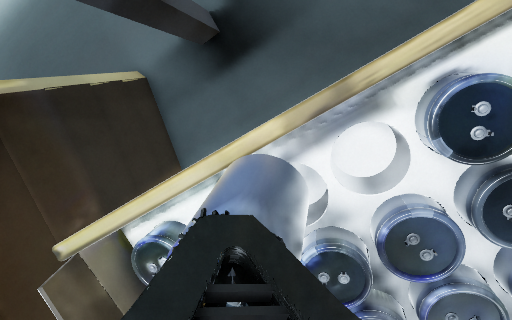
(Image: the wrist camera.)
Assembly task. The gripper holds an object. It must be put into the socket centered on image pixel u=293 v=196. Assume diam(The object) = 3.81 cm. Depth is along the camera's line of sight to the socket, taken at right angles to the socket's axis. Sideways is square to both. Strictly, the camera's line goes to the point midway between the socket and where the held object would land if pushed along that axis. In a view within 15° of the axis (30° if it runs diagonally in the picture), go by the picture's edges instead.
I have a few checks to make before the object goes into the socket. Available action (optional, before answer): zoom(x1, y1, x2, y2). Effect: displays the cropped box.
zoom(160, 30, 410, 280)
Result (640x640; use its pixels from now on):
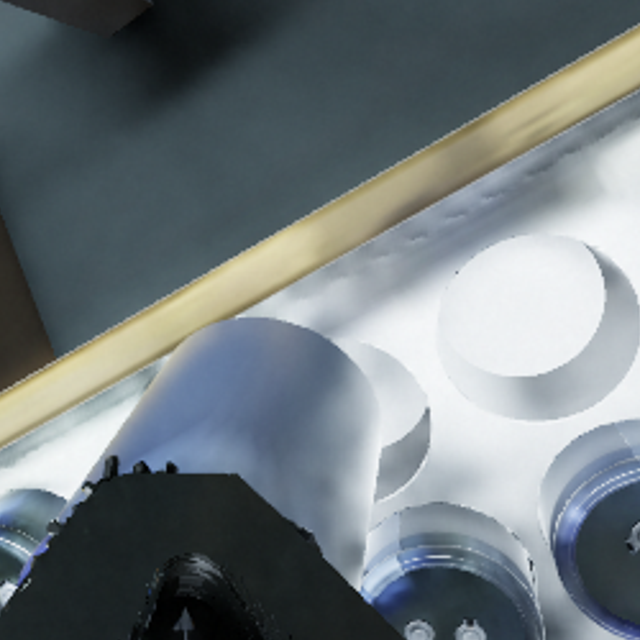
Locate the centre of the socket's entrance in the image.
[340, 425]
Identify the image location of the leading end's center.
[267, 417]
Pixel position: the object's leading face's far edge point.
[232, 497]
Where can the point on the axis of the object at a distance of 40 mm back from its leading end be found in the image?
[195, 596]
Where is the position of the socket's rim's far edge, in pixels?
[306, 497]
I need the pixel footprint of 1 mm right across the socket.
4.5
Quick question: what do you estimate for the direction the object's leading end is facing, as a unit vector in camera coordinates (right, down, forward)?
[0.24, -0.44, 0.86]
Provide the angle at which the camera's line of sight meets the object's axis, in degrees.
35°
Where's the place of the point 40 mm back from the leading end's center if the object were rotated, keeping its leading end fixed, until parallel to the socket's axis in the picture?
[196, 533]
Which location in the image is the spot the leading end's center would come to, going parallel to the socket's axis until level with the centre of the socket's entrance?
[306, 353]
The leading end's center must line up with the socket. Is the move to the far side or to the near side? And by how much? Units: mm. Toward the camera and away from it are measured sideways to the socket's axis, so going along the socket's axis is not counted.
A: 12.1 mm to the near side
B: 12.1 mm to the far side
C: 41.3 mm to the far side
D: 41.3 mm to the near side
B
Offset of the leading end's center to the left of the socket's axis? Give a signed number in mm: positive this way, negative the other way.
13.3
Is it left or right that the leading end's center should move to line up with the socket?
Right
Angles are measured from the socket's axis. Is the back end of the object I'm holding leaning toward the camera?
No.
